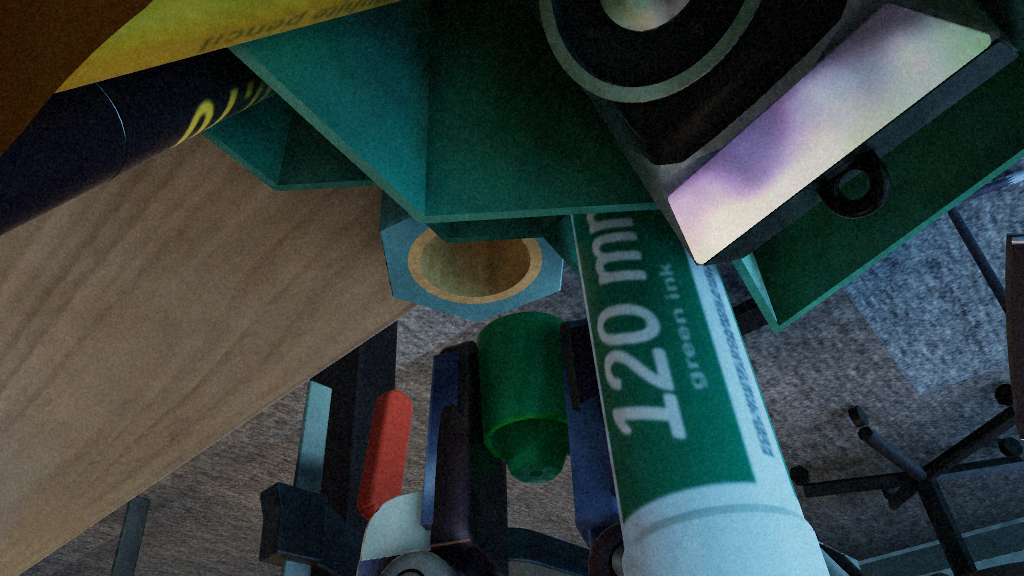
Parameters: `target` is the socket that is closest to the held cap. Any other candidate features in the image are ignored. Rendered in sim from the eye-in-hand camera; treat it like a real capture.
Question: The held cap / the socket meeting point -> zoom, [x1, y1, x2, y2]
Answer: [340, 40, 790, 490]
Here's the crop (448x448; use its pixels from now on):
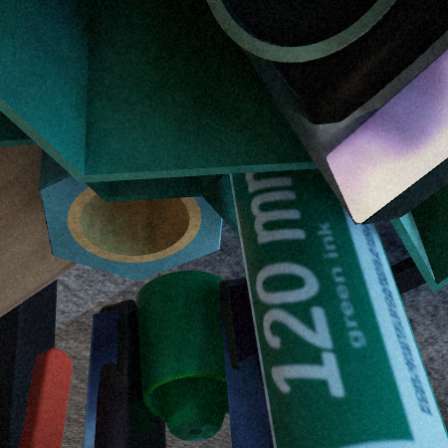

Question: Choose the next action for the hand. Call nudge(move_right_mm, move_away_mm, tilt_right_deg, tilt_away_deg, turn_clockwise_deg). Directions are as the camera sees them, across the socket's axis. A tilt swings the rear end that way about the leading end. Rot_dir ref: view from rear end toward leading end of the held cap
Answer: nudge(-8.9, -7.9, 0, 1, 0)
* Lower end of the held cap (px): (185, 300)
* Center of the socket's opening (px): (134, 222)
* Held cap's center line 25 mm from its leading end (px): (194, 422)
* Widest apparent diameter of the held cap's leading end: 100 px
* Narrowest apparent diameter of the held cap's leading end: 58 px
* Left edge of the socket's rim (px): (79, 224)
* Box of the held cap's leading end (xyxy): [135, 269, 235, 327]
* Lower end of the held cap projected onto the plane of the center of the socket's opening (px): (181, 245)
